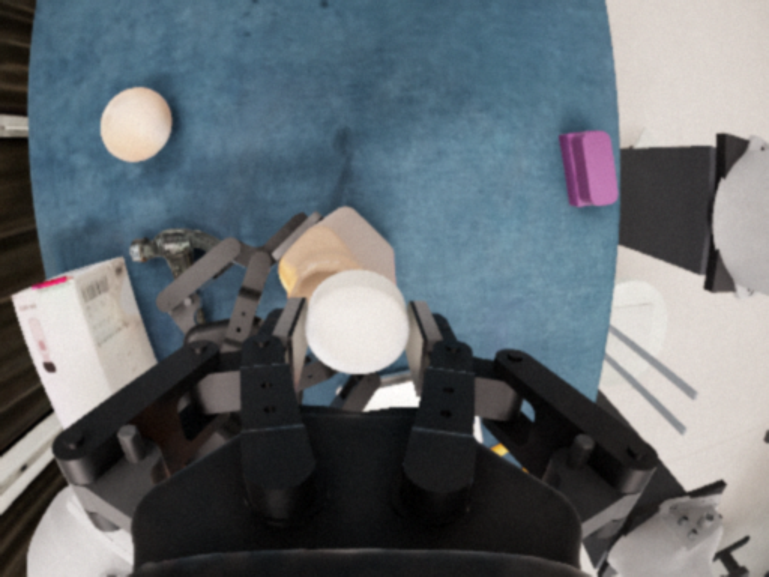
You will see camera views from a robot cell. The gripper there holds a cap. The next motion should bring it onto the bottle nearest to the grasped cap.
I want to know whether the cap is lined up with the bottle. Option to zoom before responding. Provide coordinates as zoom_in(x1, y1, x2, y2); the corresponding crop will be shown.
zoom_in(280, 190, 530, 440)
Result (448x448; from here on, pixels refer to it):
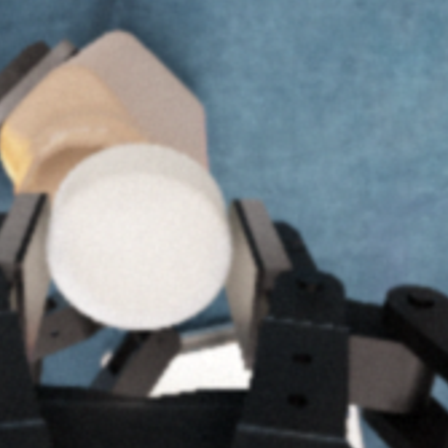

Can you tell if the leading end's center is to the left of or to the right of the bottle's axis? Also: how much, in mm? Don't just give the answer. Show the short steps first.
Leading end at [140, 222], bottle at [86, 209]
Gap along the axis ≈ 8.2 mm
Pushed straight on, it lands at [142, 210]
Its miss has a component of 53.5 px to the right
Scale that way ≈ 4.11 px/mm
Offset = 53.5 / 4.11 = 13.0 mm
Answer: 13.0 mm right

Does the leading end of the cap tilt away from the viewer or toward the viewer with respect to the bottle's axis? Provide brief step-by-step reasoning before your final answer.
If it were straight, the cap would be seen about 20° from end-on
It's seen about 32° from end-on
Its back end leans 32 - 20 = 12° away from the viewer, so its leading end points toward the viewer
Answer: toward

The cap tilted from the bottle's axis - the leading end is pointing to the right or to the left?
left
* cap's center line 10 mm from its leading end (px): [139, 246]
